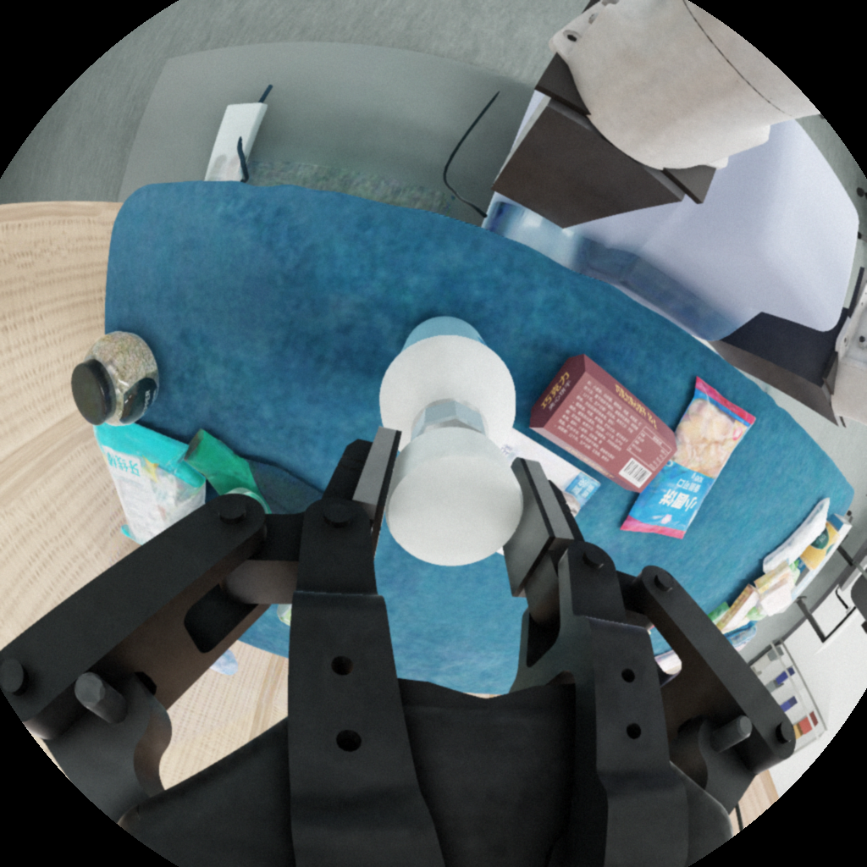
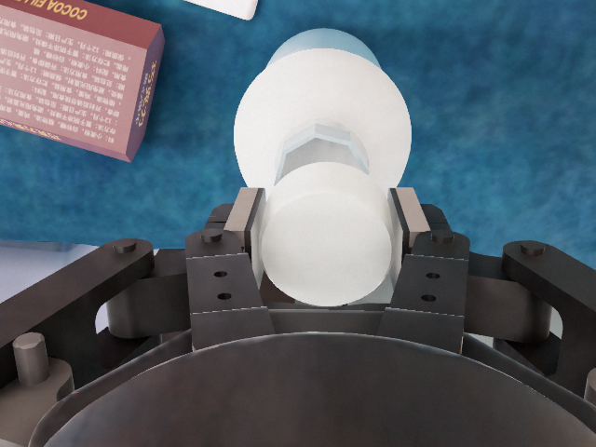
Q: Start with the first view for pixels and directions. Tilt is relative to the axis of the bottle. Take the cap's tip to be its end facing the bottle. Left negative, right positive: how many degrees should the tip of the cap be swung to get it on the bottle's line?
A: 3°
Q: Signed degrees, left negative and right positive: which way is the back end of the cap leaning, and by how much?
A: +3°
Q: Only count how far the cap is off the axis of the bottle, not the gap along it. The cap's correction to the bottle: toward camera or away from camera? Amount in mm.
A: Away from camera, 4 mm.
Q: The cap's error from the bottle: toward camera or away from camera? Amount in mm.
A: Toward camera, 4 mm.
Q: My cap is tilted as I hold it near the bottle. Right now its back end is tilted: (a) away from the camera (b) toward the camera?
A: b
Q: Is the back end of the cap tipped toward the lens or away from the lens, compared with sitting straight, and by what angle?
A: Toward the lens, 6°
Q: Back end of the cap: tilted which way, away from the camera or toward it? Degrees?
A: Toward the camera, 6°
